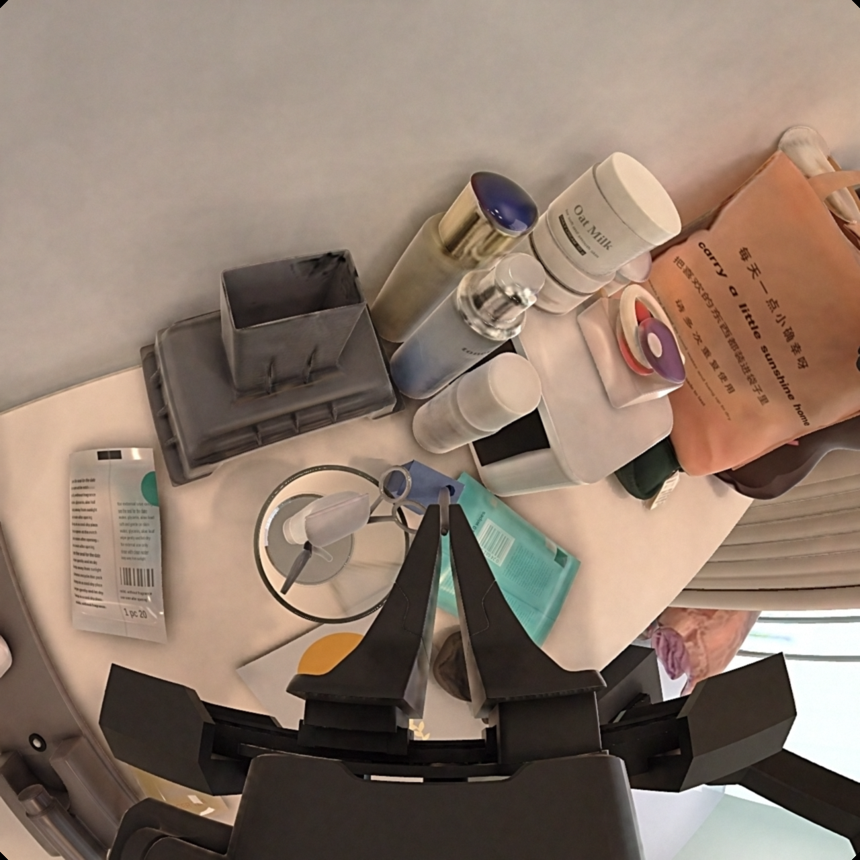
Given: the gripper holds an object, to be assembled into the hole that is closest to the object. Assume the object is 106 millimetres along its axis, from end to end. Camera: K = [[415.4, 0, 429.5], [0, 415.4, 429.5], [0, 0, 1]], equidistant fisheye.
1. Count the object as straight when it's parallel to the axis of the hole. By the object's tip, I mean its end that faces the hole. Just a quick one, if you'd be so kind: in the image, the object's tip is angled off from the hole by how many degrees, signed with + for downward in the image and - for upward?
-4.2°
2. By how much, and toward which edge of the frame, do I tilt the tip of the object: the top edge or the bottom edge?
4.2° toward the bottom edge
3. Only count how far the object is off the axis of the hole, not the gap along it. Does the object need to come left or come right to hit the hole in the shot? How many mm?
Right, 2.9 mm
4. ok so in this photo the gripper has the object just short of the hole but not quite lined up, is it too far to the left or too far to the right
too far to the left
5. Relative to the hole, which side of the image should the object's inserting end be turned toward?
Left
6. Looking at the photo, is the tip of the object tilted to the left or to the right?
To the right.
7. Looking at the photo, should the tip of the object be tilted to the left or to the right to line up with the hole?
To the left.
